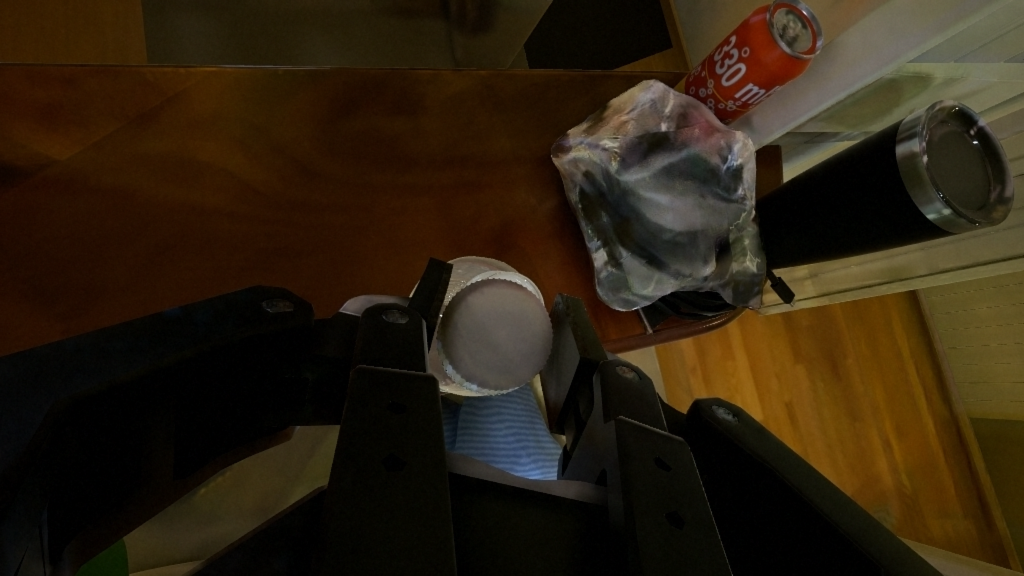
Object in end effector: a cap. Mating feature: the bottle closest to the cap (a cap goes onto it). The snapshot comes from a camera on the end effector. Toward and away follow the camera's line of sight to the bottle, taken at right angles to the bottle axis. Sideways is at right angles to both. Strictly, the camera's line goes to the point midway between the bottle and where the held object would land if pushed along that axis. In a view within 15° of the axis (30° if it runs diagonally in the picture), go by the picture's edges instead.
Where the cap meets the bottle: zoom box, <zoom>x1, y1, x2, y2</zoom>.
<zoom>300, 170, 600, 470</zoom>
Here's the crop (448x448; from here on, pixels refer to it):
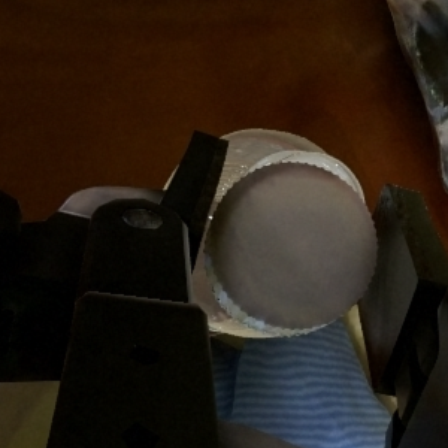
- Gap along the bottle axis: 18 mm
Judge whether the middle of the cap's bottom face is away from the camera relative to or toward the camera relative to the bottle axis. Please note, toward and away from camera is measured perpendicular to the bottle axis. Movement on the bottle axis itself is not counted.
Toward
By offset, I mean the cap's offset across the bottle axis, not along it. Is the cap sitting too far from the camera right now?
No
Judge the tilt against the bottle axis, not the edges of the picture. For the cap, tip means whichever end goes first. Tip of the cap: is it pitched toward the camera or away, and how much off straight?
Away, 3°
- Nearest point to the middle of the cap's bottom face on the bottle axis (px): [339, 191]
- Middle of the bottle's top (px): [314, 204]
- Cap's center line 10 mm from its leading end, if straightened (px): [297, 251]
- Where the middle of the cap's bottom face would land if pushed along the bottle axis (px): [263, 263]
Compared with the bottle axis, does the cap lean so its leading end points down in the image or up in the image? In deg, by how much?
Down, 7°
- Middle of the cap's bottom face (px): [283, 256]
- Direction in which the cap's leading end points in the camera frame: [-0.19, 0.28, 0.94]
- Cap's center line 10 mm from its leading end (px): [291, 247]
